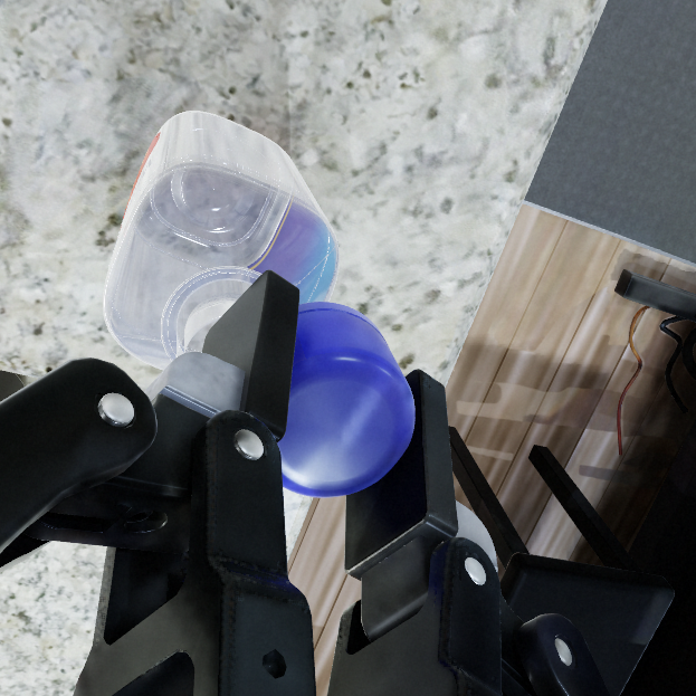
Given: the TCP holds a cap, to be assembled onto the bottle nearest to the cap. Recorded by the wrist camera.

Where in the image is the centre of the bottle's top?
[232, 361]
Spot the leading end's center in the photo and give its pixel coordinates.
[315, 372]
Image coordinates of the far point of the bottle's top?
[243, 408]
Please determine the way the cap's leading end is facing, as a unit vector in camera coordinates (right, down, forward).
[-0.21, -0.35, 0.91]
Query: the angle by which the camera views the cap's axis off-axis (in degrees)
28
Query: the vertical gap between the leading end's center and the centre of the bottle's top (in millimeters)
24.8
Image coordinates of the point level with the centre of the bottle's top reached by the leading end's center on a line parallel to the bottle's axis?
[299, 324]
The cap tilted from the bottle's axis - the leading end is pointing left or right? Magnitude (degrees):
1° left
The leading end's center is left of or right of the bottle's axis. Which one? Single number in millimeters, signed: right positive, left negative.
16.8
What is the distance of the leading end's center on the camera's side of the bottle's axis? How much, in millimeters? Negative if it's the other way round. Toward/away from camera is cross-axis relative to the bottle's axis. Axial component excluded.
5.6
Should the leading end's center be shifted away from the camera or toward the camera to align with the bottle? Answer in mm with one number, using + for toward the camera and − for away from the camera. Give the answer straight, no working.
-5.6
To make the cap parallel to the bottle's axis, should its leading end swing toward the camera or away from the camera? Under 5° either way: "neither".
neither
